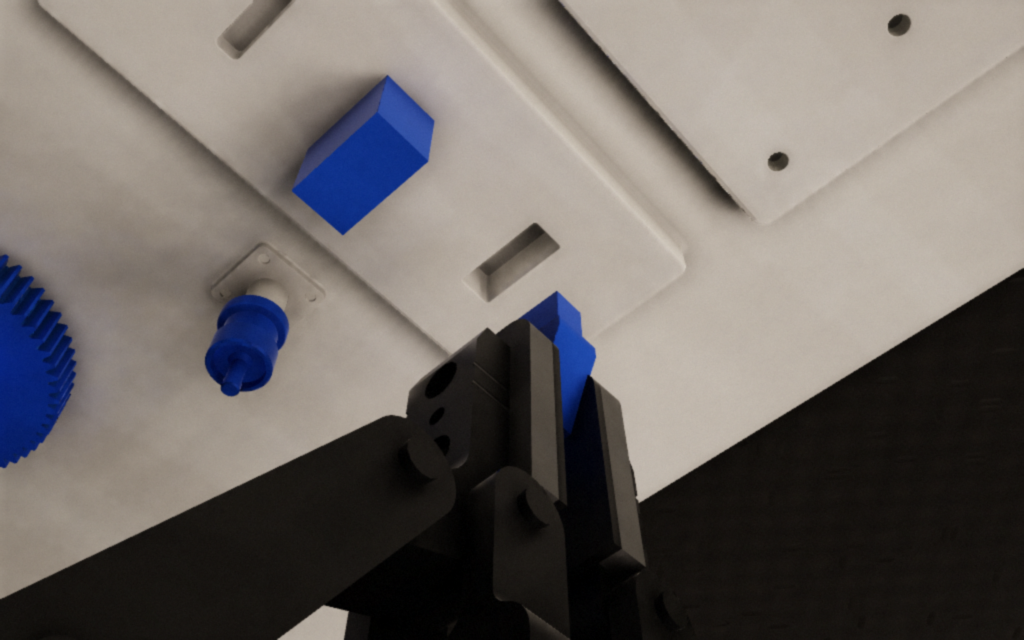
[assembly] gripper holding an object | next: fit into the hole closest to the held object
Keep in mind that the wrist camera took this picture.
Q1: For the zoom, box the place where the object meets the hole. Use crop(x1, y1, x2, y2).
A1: crop(420, 120, 690, 390)
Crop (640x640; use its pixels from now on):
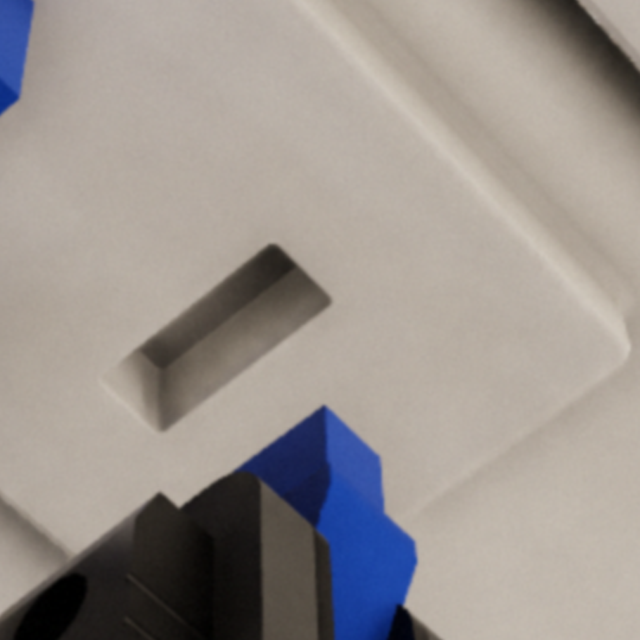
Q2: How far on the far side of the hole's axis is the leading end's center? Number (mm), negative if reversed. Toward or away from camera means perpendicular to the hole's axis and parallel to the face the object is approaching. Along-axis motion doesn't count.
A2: -2
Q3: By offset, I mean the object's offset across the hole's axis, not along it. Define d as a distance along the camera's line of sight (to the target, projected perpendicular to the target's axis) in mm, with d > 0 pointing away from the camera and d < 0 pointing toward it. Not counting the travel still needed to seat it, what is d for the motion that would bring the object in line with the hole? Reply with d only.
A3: 2
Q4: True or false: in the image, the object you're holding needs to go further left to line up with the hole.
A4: True
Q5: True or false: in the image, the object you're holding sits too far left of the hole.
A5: False
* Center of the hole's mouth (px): (214, 341)
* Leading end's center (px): (257, 500)
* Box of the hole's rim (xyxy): [97, 241, 334, 435]
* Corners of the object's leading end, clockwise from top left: (136, 541), (324, 404), (381, 458), (194, 590)
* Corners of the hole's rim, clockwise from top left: (97, 379), (272, 241), (334, 302), (159, 435)
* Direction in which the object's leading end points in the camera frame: [0.01, -0.58, 0.81]
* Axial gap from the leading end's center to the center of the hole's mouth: 26 mm
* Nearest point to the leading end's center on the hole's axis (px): (214, 522)
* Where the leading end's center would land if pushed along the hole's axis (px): (253, 320)
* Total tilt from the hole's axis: 1°
